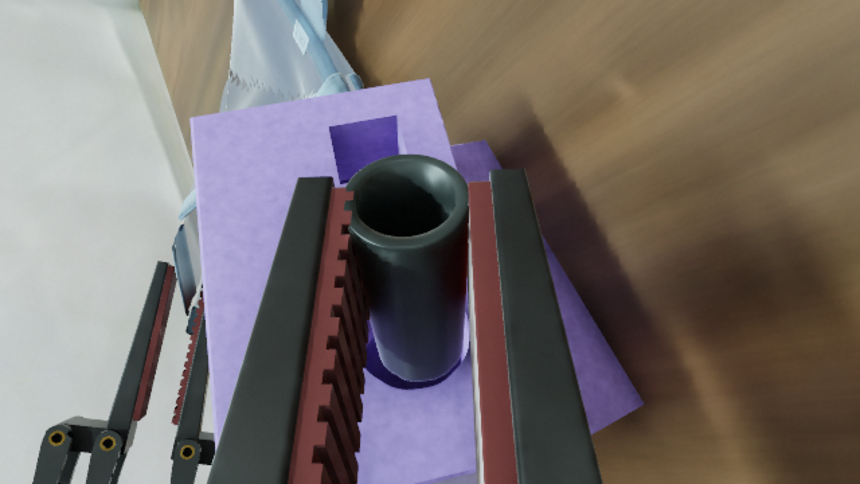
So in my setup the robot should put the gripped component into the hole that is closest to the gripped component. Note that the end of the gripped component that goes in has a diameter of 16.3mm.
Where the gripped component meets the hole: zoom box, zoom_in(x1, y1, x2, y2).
zoom_in(160, 44, 600, 484)
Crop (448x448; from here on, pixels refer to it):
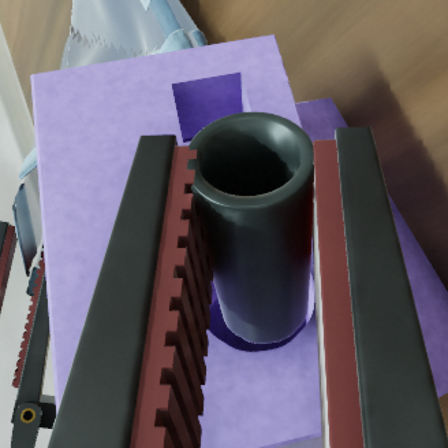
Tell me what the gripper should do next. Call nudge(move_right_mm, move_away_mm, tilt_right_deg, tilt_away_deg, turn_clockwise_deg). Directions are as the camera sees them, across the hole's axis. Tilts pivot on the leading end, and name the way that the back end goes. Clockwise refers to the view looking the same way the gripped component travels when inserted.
nudge(-1.6, 5.2, 4, -12, 0)
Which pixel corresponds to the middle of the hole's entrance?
[256, 292]
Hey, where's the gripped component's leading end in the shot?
[264, 305]
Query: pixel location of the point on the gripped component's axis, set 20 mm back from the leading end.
[257, 237]
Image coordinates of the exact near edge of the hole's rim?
[255, 352]
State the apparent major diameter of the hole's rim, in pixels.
118 px
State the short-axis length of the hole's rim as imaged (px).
113 px
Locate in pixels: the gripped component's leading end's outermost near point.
[264, 346]
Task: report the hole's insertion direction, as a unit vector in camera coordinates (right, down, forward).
[-0.02, 0.46, 0.89]
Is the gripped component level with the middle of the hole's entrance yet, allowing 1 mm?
no
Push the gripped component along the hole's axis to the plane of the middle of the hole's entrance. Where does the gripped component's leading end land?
[264, 320]
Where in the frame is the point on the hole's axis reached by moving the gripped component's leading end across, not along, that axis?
[256, 277]
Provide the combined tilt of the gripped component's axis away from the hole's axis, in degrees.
12°
